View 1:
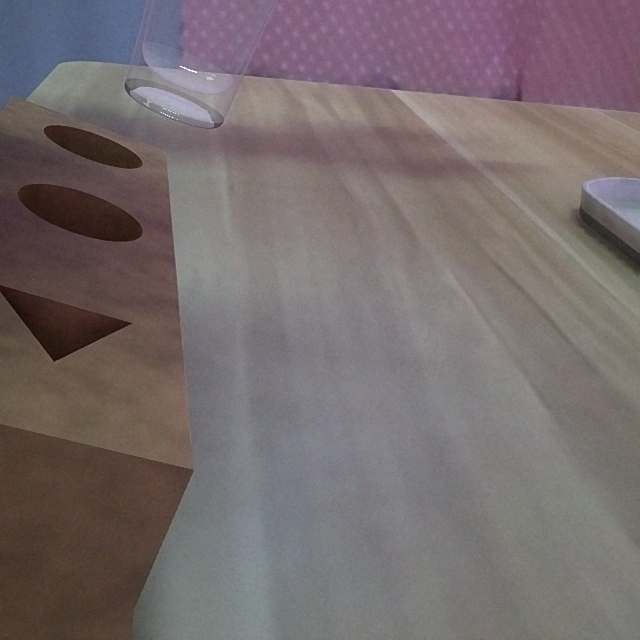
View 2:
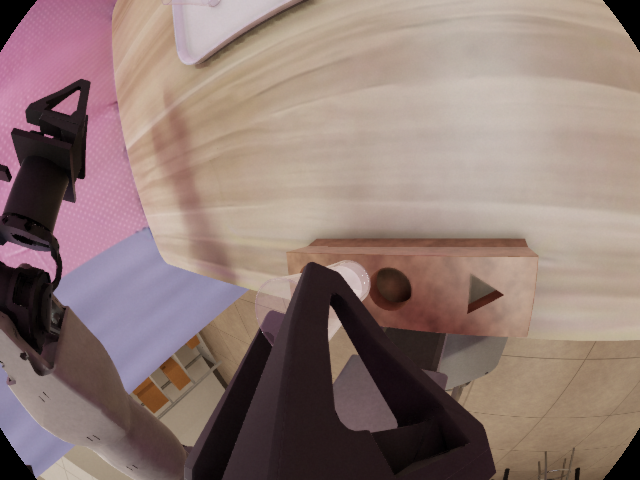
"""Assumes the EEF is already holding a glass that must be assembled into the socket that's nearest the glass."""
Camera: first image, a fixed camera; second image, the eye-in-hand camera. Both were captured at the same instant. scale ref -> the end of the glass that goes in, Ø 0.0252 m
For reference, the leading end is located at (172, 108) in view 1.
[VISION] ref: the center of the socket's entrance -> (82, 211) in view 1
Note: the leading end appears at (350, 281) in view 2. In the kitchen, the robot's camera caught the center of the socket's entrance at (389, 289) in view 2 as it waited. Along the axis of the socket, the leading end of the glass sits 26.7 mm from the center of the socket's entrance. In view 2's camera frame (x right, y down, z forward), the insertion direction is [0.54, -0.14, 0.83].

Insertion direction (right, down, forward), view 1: [-0.39, 0.85, 0.35]
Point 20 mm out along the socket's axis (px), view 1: (109, 129)

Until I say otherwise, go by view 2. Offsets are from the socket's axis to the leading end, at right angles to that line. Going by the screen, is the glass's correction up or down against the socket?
The correction is down on the screen.
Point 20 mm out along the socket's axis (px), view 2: (378, 300)
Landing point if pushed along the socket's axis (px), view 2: (369, 269)

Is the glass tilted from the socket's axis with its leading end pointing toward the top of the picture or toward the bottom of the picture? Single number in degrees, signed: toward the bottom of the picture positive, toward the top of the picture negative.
0

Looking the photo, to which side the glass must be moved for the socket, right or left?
Right

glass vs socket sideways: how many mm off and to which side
14 mm, left
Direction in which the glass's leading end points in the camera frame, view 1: [-0.39, 0.84, 0.37]

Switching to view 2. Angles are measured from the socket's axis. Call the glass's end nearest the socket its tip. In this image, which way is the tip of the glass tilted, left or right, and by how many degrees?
Left, 2 degrees

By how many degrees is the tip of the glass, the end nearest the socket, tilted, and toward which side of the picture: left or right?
2° to the left
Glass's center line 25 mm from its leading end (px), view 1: (209, 4)
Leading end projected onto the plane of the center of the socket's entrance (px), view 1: (136, 211)
